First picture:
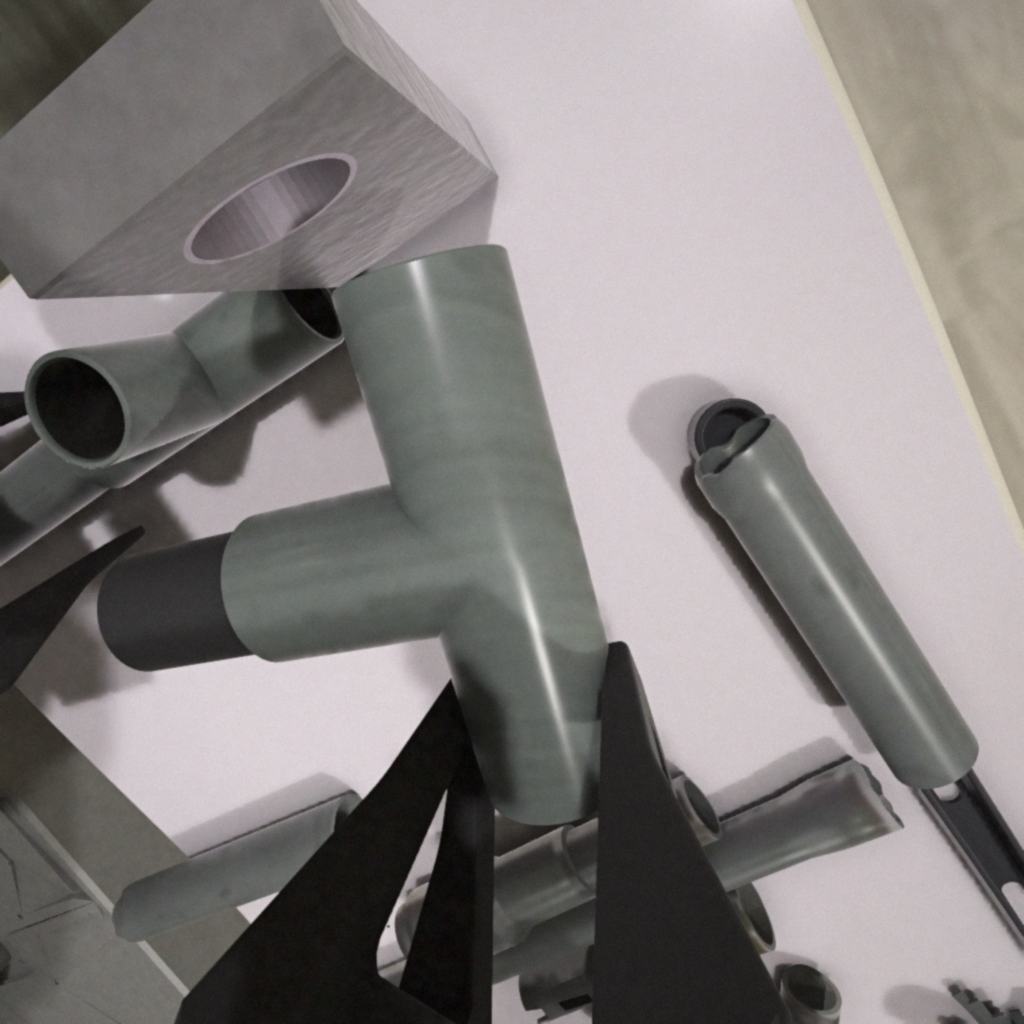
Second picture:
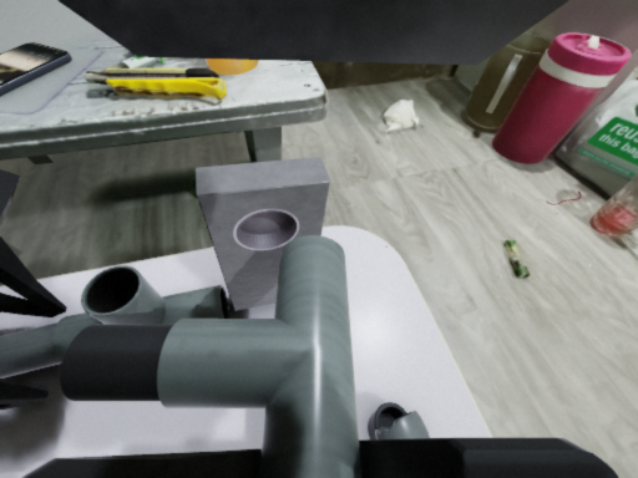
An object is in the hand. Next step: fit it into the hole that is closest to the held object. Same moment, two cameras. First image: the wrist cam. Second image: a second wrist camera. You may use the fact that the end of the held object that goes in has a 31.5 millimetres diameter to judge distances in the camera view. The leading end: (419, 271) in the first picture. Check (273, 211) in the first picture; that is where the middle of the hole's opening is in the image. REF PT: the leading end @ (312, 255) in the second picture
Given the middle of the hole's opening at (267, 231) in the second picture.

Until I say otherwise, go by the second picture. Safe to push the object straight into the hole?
Not yet. Tilt the object's rear end 14° right and 6° away from the camera, pivoting on its leading end. Shift the object 19.8 mm left and 2.4 mm away from the camera. Then slide it straight in.
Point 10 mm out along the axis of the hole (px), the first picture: (304, 262)
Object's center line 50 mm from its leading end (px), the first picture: (495, 538)
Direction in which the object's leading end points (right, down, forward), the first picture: [-0.26, -0.94, -0.22]
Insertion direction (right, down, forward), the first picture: [-0.50, -0.84, -0.21]
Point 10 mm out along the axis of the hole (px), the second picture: (270, 246)
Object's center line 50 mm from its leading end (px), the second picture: (311, 358)
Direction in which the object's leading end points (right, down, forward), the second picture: [0.00, -0.76, 0.65]
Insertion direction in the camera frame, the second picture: [-0.25, -0.79, 0.56]
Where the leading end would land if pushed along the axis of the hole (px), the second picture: (302, 220)
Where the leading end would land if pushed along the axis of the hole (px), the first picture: (345, 144)

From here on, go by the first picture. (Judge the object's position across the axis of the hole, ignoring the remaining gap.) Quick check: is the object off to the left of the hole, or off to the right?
It's off to the right.

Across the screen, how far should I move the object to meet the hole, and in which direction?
16.8 mm to the left

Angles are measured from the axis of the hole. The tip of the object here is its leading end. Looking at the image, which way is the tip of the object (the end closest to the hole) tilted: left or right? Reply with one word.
right

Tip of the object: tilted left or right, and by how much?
Right by 15°
